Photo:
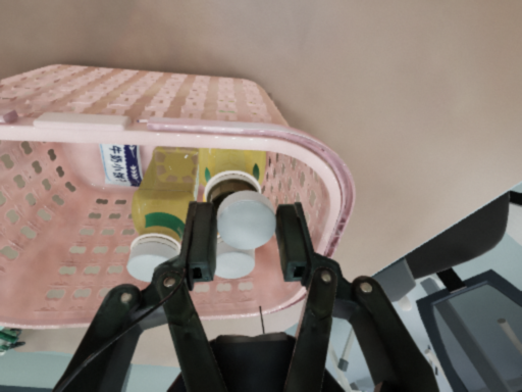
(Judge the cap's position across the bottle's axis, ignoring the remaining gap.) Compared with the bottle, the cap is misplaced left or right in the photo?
Right

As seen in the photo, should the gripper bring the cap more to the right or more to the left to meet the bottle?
It should bring it more to the left.

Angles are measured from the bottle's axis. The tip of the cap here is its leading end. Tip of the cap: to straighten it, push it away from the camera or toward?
Toward

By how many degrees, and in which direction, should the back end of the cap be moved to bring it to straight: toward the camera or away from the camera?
13°, away from the camera
